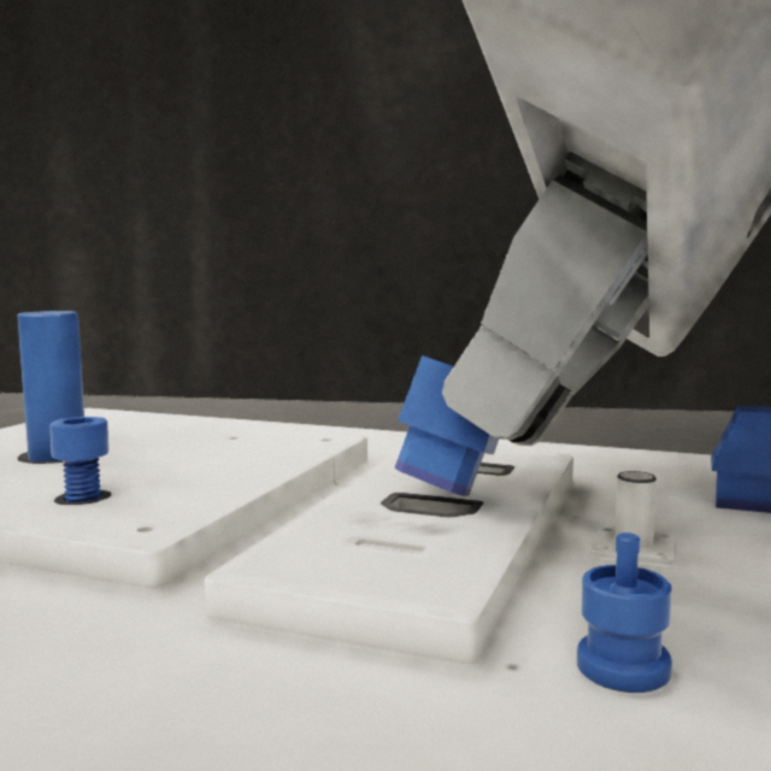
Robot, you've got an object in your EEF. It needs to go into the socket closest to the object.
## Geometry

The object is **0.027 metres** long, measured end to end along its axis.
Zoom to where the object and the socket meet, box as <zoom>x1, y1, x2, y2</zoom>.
<zoom>360, 380, 510, 530</zoom>
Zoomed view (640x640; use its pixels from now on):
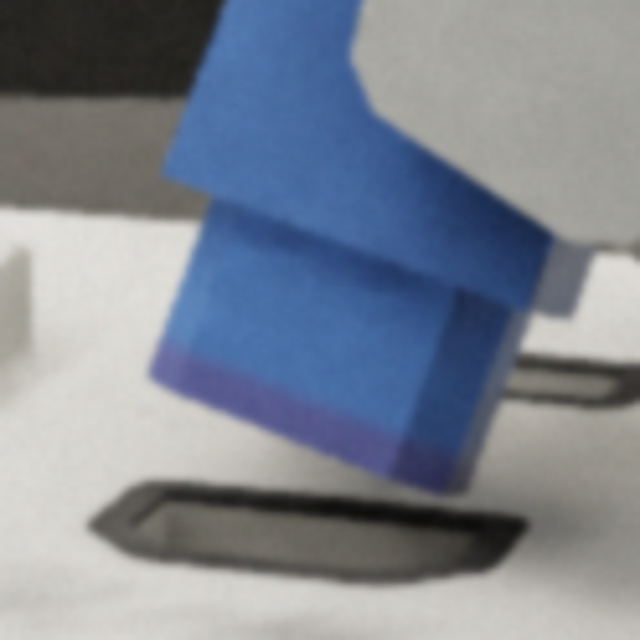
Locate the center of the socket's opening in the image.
(299, 533)
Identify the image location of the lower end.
(298, 437)
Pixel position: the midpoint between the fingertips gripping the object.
(531, 222)
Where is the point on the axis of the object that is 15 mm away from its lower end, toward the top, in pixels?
(394, 178)
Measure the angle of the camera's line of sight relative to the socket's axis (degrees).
72.5 degrees
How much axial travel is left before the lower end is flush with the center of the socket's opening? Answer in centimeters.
0.53 cm
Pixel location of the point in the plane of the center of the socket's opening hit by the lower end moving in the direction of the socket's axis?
(298, 530)
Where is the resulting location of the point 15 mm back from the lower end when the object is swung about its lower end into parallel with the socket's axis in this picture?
(299, 167)
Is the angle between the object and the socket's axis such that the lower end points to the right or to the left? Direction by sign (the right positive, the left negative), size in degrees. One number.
-19.9
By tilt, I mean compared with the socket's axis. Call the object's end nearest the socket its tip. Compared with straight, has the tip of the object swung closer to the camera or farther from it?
closer
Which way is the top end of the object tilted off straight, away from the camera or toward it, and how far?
Away from the camera, 10.5 degrees
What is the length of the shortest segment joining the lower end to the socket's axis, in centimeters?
0.05 cm
